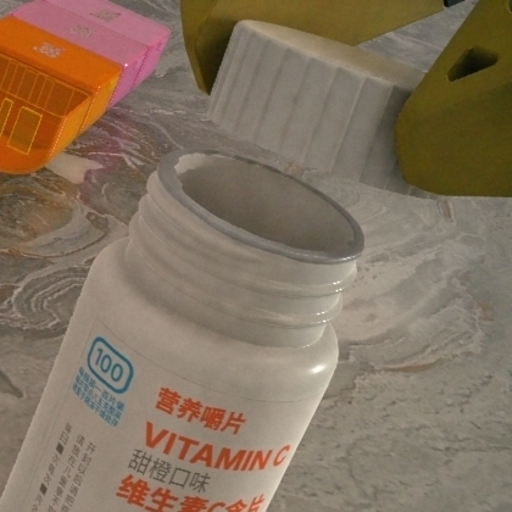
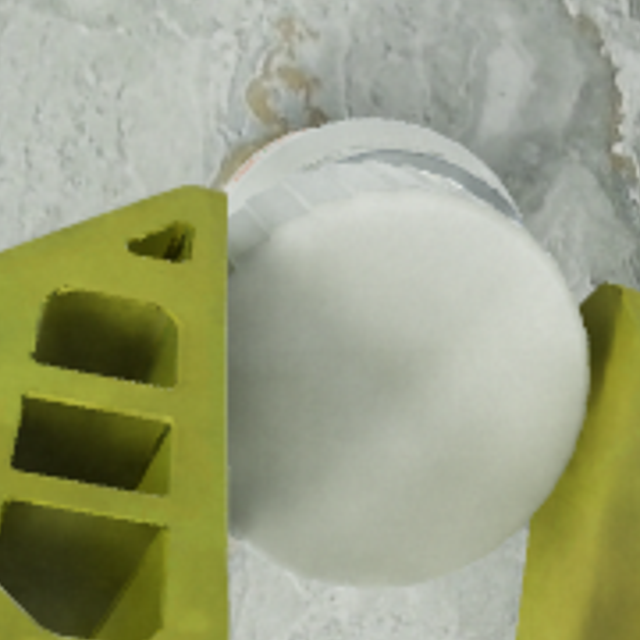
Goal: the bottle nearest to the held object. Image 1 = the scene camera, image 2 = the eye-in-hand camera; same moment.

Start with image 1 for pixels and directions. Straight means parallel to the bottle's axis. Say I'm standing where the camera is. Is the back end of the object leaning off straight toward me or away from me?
Away
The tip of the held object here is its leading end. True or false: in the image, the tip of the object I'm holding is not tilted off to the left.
True
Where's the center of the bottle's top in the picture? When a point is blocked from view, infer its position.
[263, 200]
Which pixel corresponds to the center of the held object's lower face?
[329, 152]
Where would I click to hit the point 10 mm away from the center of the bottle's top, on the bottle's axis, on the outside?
[287, 145]
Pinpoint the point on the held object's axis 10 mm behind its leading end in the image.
[351, 92]
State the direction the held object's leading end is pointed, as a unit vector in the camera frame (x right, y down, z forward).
[-0.30, 0.92, 0.27]
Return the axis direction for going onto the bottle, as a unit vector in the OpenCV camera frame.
[-0.32, 0.84, 0.43]
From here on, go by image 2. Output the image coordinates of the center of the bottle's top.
[394, 305]
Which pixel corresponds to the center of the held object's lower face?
[357, 355]
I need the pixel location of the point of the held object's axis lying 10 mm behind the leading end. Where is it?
[381, 384]
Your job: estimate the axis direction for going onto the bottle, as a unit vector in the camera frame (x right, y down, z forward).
[-0.14, -0.22, 0.97]
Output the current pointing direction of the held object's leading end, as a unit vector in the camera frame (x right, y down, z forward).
[-0.27, -0.34, 0.90]
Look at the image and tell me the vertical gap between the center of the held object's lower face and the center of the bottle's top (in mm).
11
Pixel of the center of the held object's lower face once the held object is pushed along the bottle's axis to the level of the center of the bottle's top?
[346, 340]
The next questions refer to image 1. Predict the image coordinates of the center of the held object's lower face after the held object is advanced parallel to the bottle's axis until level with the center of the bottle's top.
[302, 213]
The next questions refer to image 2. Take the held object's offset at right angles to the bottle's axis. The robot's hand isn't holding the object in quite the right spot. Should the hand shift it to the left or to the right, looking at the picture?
It should shift it to the right.
